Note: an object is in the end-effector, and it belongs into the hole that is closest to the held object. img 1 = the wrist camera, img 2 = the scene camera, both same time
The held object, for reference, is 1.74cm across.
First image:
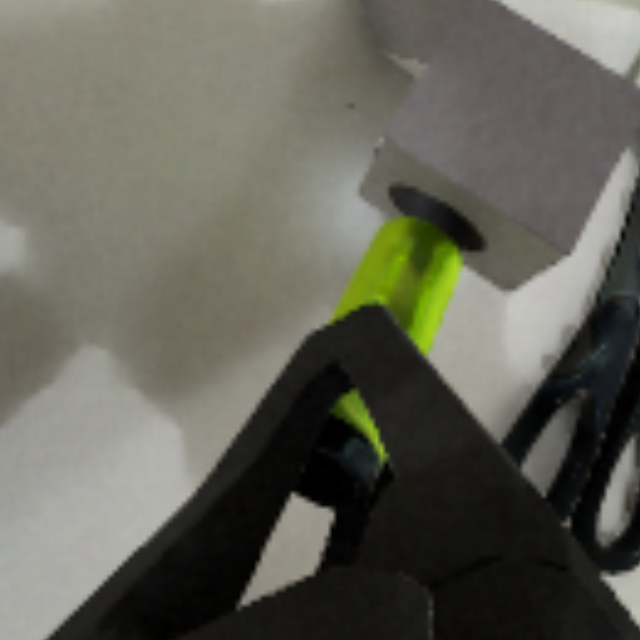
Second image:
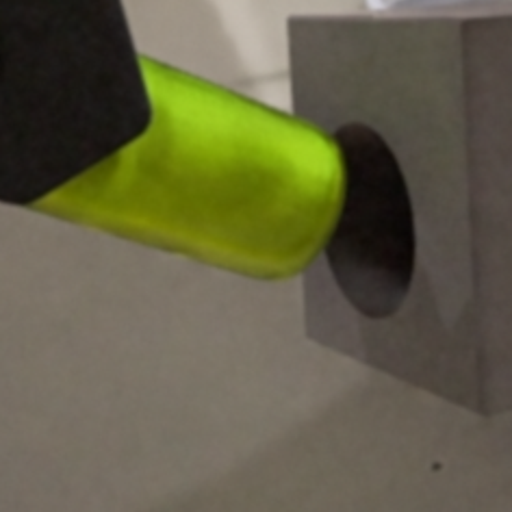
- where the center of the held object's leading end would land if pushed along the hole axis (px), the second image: [362, 197]
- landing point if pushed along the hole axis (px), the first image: [439, 215]
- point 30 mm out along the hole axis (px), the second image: [93, 264]
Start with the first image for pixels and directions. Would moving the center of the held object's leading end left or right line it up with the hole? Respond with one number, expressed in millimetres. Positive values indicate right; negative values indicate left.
-0.2
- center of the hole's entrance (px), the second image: [363, 220]
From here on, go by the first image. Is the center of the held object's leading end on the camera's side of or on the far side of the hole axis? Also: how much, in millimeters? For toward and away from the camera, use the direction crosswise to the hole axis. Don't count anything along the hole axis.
2.6 mm to the camera's side
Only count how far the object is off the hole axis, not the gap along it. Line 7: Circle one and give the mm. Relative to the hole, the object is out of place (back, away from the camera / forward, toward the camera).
Forward, toward the camera, 2.6 mm
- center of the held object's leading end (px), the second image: [301, 206]
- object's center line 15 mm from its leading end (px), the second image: [179, 163]
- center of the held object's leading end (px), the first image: [420, 248]
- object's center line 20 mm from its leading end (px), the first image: [381, 330]
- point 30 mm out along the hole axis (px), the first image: [353, 356]
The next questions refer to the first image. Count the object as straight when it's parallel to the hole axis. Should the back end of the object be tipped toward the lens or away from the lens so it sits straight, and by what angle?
Away from the lens, 25°
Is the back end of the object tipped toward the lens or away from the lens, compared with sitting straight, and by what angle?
Toward the lens, 25°
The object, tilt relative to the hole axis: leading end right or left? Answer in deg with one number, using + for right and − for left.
-4
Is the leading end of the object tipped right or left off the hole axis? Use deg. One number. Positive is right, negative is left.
-4
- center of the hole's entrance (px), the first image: [436, 218]
